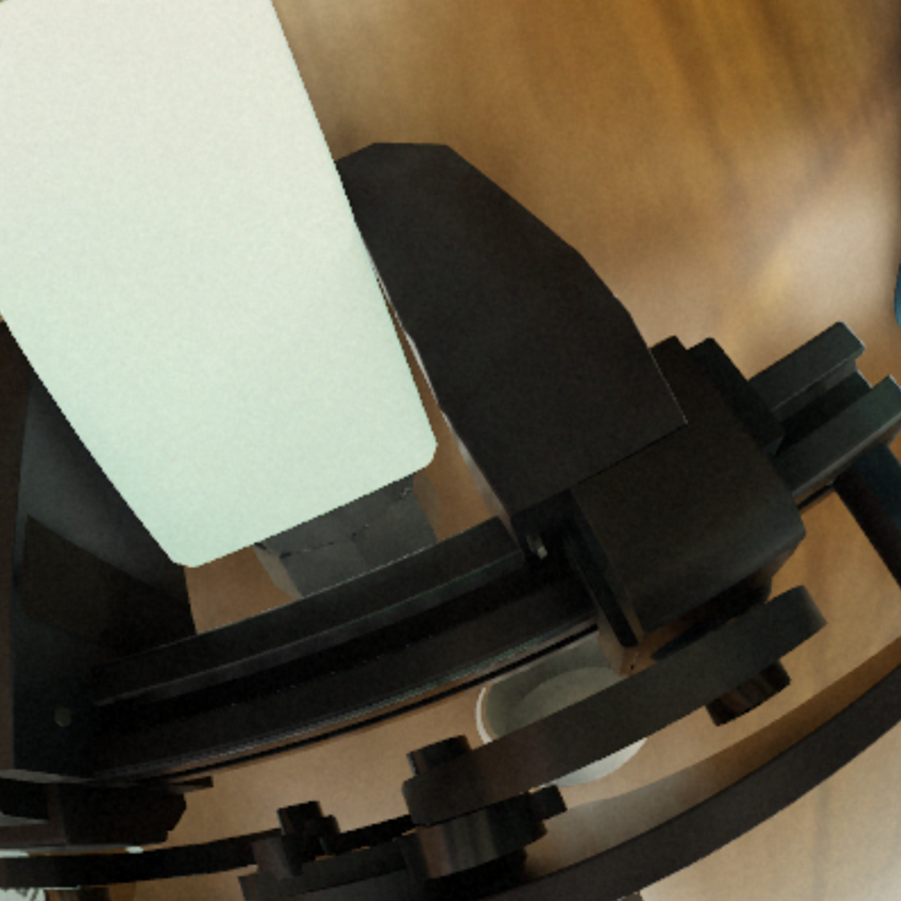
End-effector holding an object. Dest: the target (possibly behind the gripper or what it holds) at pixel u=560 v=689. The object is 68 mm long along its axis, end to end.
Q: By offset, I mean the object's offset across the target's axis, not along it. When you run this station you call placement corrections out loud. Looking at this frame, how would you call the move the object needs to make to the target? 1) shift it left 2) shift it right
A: 2
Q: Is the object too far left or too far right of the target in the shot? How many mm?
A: Left, 15 mm
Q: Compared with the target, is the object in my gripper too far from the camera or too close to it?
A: It's too close to the camera.
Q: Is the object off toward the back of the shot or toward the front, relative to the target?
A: Toward the front
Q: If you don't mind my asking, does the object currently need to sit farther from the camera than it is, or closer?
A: farther
